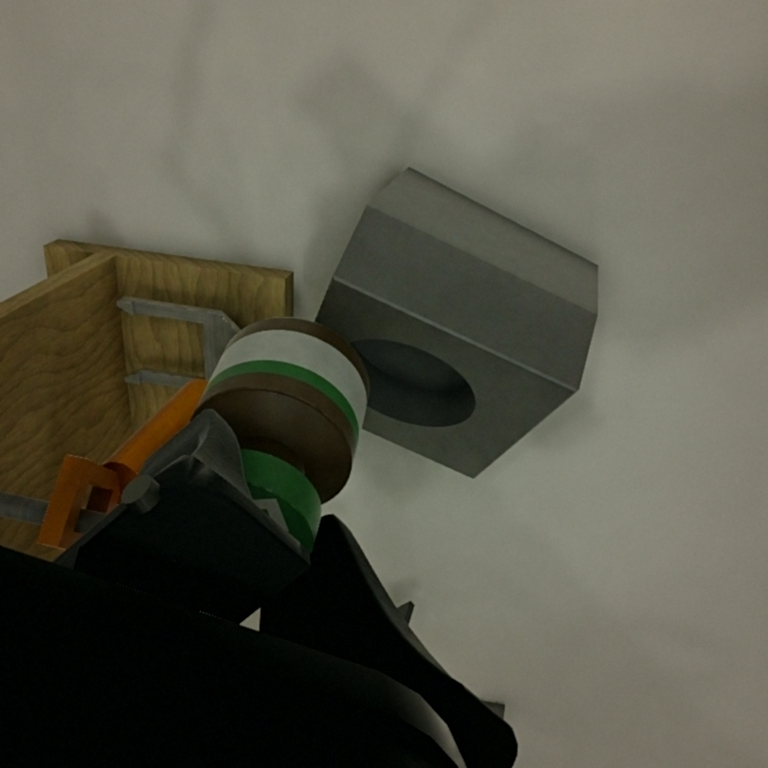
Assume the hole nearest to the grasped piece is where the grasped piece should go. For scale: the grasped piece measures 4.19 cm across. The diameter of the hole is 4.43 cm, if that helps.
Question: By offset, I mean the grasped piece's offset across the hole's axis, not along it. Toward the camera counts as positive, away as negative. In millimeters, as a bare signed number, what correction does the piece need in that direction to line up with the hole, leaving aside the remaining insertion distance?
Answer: -5.9

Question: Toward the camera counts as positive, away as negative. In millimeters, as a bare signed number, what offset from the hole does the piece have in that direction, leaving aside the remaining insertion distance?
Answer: 5.9

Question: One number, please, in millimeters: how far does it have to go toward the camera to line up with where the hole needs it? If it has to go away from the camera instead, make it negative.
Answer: -5.9 mm

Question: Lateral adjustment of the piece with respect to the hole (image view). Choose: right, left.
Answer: Right

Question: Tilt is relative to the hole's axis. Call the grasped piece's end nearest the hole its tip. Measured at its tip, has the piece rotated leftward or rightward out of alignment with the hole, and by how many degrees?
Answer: Leftward, 5°

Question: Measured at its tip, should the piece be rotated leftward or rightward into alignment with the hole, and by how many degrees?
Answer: Rightward, 5°

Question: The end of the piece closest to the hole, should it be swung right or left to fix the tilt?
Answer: It should be swung right.

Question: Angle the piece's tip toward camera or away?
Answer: toward

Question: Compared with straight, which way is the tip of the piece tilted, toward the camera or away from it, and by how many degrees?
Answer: Away from the camera, 23°

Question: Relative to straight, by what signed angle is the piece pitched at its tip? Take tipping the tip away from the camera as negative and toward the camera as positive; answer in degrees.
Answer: -23°
